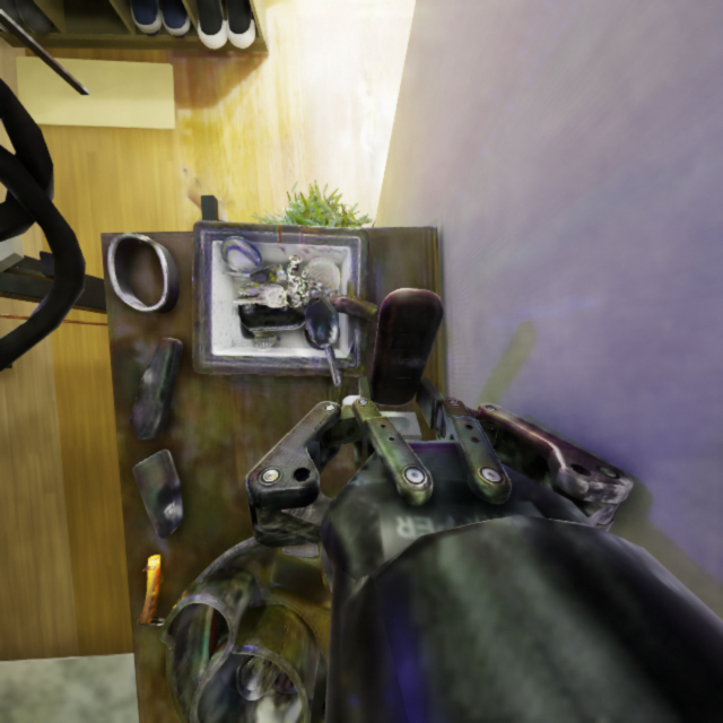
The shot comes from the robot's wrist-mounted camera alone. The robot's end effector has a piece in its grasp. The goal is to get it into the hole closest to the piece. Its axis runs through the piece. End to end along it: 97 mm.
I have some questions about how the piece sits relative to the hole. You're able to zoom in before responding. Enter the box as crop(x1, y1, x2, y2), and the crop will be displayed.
crop(300, 240, 510, 450)
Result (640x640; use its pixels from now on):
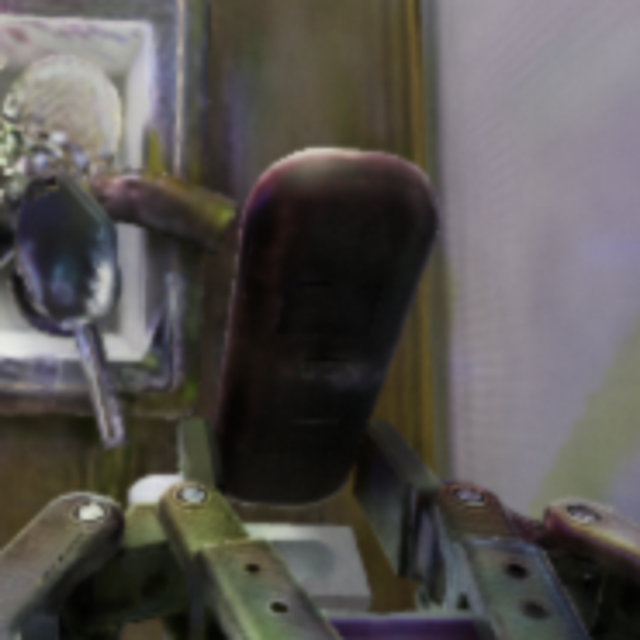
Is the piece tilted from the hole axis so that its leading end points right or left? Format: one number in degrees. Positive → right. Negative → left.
-2
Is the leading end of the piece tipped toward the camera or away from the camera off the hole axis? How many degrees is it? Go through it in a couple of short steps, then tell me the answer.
Leading end at (273, 495)
50 mm back along its center line: (307, 357)
If it were straight, that would be at (301, 338)
The difference has a component of 15.8 px toward the camera
At about 2.35 px/mm, that's 15.8 / 2.35 = 6.7 mm
Its tail end leans asin(6.7 / 50) = 8° that way, so its leading end points away from the camera
Answer: 8° away
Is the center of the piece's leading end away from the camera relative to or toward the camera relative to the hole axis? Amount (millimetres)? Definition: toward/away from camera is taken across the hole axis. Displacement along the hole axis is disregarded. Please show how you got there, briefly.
Leading end at (273, 495), hole at (272, 558)
Gap along the axis ≈ 28.5 mm
Pushed straight in, it lands at (261, 564)
Its miss has a component of 8.6 px toward the camera
Scale that way ≈ 2.65 px/mm
Offset = 8.6 / 2.65 = 3.2 mm
Answer: 3.2 mm toward
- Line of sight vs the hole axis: 41°
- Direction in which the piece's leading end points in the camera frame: [-0.06, 0.73, 0.68]
